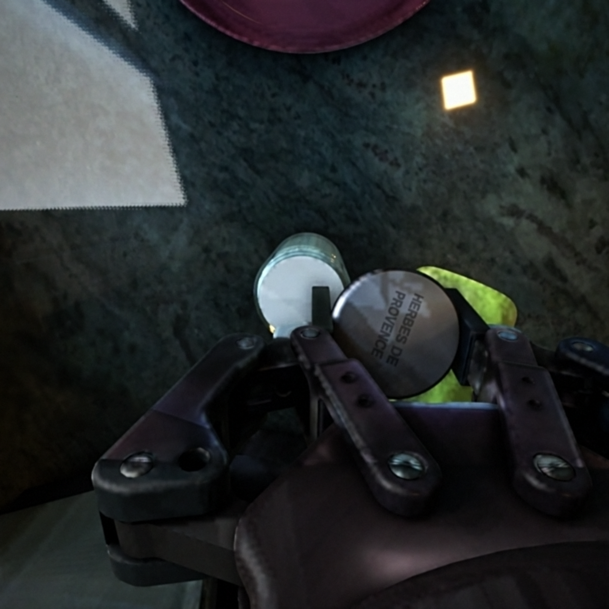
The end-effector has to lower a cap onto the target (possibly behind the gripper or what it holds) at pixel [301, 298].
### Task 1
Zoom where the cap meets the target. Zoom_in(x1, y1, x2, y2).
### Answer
zoom_in(220, 170, 580, 530)
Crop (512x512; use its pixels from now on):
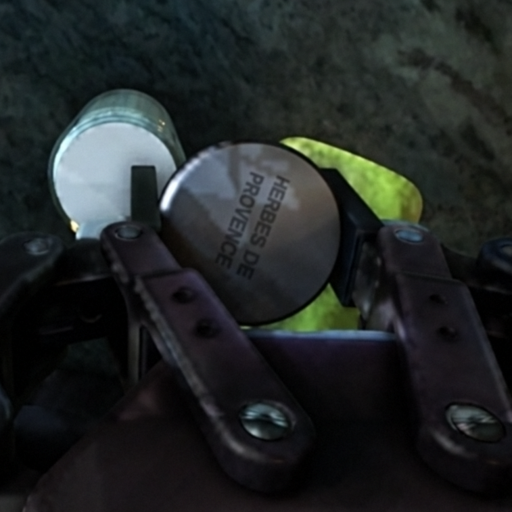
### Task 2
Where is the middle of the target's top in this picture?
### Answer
(116, 183)
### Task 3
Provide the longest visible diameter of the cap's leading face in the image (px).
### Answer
175 px
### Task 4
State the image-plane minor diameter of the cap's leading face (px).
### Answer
171 px
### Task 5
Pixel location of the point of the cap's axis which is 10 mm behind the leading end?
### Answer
(247, 230)
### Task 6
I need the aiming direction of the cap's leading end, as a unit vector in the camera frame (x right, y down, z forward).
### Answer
[0.02, -0.01, 1.00]
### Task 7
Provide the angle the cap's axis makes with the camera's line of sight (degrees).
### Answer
10.7 deg
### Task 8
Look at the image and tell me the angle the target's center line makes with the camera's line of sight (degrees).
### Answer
12.9 deg
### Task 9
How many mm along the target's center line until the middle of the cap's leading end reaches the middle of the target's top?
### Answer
Unclear from nearly end-on: roughly 10 to 29 mm. A side view would help.
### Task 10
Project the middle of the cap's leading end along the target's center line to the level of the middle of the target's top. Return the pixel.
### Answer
(225, 202)
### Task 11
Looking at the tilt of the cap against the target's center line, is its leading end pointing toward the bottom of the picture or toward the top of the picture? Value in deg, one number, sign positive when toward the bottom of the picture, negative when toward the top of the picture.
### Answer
12.7
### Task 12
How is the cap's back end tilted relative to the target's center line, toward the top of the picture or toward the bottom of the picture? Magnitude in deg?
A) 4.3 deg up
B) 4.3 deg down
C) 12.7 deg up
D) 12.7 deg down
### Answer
C
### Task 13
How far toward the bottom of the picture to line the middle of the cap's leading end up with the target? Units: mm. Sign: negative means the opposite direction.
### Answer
-5.6
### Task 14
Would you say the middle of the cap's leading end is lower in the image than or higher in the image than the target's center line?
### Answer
Lower
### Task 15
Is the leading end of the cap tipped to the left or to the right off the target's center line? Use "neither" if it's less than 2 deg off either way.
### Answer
neither
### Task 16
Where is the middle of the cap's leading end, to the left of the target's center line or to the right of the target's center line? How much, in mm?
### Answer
Right, 32.8 mm
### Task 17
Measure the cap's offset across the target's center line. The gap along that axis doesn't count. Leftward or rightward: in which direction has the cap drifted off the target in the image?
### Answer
Rightward
